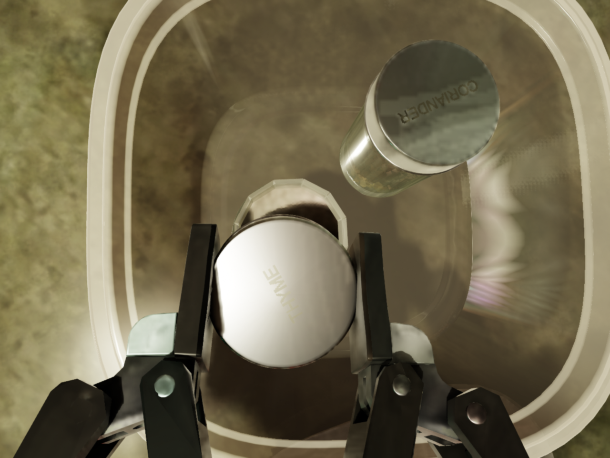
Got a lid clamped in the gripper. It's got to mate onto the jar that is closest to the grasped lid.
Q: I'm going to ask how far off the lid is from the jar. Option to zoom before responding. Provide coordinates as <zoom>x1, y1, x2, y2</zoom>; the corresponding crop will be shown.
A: <zoom>90, 78, 470, 458</zoom>
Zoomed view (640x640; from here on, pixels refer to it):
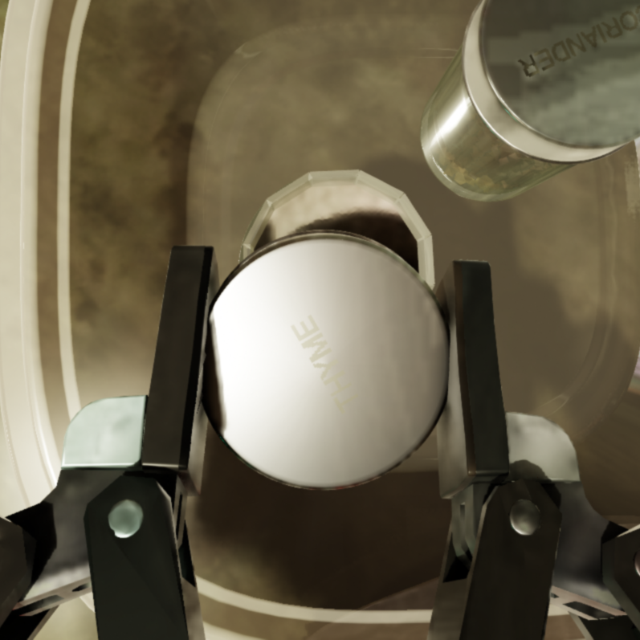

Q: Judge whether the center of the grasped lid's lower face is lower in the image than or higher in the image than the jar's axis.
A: lower

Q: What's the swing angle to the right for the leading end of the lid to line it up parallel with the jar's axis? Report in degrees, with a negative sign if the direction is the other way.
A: 0

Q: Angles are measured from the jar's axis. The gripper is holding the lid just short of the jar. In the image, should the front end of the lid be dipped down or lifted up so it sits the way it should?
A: down
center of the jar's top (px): [339, 264]
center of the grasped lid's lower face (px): [324, 349]
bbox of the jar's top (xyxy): [242, 169, 433, 361]
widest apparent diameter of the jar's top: 195 px
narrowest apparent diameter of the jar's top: 190 px
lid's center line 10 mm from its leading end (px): [325, 359]
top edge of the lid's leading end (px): [324, 229]
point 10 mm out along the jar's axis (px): [341, 261]
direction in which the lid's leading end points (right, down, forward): [-0.08, -0.05, 1.00]
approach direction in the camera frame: [-0.07, 0.07, 0.99]

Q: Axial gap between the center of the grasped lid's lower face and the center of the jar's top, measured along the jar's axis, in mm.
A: Can't tell exactly when looking along the axis: probably 0 to 13 mm. A look from the side would help.
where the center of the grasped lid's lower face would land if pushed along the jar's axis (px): [323, 348]
